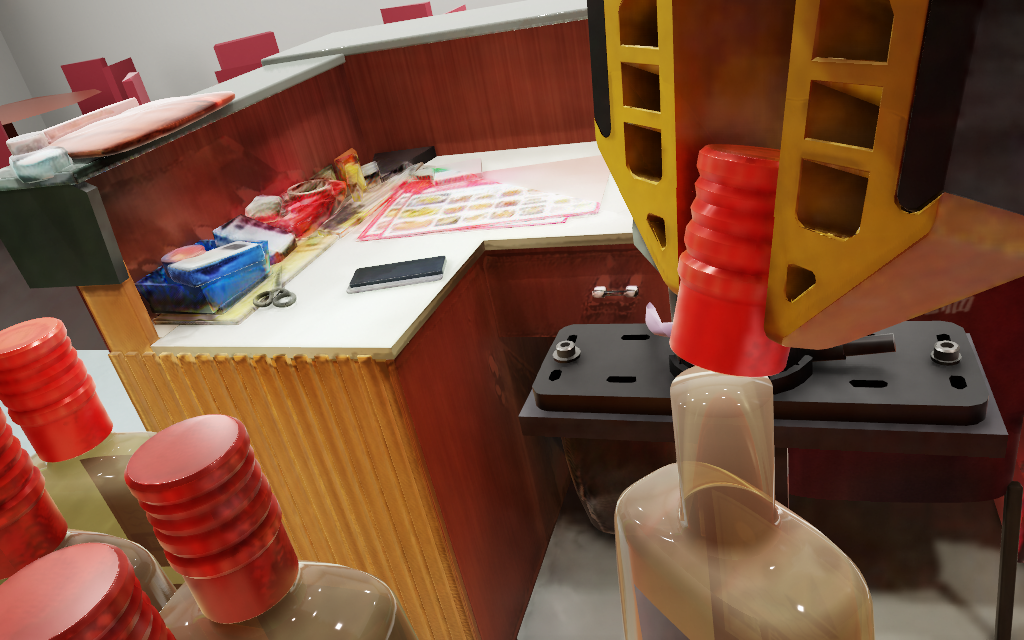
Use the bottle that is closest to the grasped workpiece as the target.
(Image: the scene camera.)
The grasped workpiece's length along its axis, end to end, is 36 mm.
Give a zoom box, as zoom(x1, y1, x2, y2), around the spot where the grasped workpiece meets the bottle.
zoom(520, 130, 880, 490)
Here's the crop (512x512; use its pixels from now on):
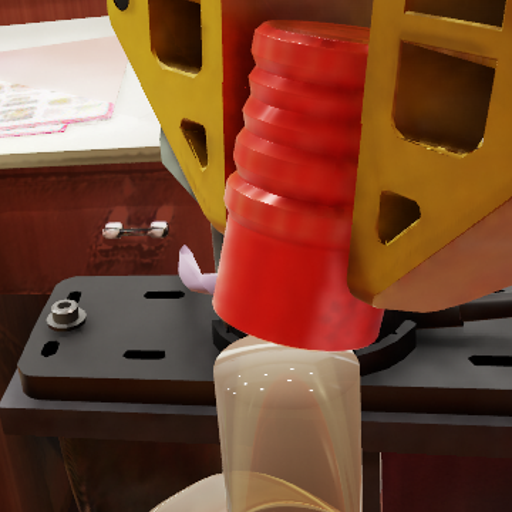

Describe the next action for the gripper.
Swing the grasped workpiece's tail end 14° left and 12° toward the camera, pivoting on its bottom. Move the grasped workpiece 1.3 mm left and 1.3 mm toward the camera. Then slide it straight on.

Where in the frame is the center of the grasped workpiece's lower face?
(293, 320)

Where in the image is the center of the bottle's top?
(285, 367)

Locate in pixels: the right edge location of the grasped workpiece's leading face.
(377, 335)

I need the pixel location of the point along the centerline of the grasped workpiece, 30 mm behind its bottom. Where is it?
(342, 88)

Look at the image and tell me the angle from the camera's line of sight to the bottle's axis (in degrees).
55°

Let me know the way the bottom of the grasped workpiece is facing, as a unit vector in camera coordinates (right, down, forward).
[-0.10, 0.94, 0.34]

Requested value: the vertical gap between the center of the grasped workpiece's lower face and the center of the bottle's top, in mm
6.3 mm

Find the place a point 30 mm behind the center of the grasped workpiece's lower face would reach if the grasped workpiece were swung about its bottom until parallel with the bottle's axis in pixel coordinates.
(280, 101)

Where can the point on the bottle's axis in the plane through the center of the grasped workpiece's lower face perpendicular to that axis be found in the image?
(282, 326)

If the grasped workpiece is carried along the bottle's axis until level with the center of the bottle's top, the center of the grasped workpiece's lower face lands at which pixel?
(295, 361)
